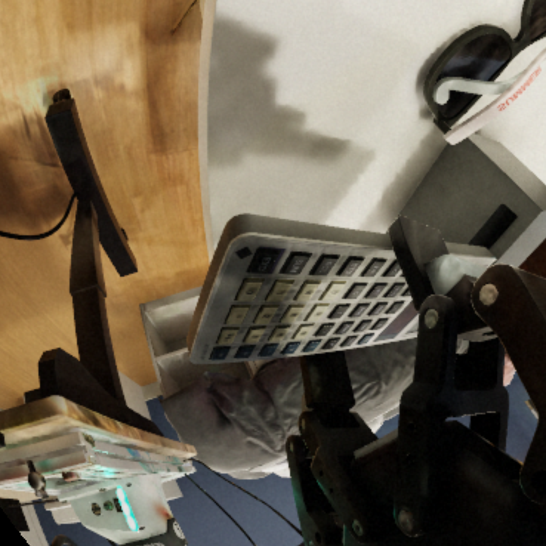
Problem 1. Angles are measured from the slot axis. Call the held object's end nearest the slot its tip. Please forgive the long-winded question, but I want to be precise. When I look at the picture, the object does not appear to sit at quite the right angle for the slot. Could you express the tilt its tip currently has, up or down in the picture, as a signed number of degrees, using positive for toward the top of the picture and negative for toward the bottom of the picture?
-8°
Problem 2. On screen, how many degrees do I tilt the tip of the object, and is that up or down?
8°, up
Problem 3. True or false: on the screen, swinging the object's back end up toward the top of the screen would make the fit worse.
True
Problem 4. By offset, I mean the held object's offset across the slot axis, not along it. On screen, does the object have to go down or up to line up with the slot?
Up
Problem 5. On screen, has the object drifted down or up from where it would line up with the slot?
Down
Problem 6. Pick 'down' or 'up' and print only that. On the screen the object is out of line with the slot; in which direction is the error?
down
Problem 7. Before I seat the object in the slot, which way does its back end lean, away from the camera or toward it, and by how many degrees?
Toward the camera, by 3 degrees.
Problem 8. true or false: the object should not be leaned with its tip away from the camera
true
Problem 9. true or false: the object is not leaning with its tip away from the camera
false
